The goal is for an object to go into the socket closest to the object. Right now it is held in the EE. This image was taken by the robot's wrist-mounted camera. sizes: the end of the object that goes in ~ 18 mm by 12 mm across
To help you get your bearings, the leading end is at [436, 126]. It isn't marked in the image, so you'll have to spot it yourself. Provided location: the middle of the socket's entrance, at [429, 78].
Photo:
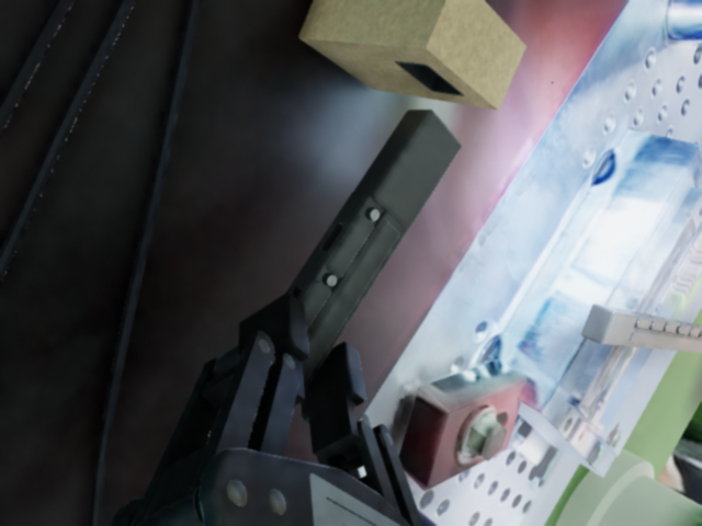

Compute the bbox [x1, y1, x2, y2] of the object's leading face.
[407, 107, 465, 145]

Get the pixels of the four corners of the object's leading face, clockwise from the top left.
[407, 107], [432, 107], [465, 145], [439, 143]

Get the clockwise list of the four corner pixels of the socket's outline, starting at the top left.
[396, 62], [427, 66], [462, 94], [432, 90]

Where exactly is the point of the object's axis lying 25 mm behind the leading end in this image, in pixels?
[394, 191]

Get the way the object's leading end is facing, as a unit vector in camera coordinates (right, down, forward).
[0.54, -0.83, 0.14]

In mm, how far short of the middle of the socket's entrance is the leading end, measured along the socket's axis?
11.4 mm

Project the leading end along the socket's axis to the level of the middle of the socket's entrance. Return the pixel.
[450, 92]

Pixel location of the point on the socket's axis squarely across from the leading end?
[414, 114]

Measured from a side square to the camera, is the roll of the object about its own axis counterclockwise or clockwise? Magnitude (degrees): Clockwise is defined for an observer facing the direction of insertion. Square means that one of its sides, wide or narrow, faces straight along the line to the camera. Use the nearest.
34° clockwise

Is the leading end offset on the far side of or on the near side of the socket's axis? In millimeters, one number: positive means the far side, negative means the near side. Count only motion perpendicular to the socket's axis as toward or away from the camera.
4.9

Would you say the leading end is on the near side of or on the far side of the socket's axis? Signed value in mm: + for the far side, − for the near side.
4.9

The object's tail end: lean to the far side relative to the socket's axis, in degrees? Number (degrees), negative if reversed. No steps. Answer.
-12

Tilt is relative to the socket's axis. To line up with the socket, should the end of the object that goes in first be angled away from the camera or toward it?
toward

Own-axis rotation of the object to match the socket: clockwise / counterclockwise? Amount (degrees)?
10° clockwise

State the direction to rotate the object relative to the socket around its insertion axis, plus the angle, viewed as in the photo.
clockwise, 10°

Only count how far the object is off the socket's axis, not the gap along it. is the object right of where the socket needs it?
yes
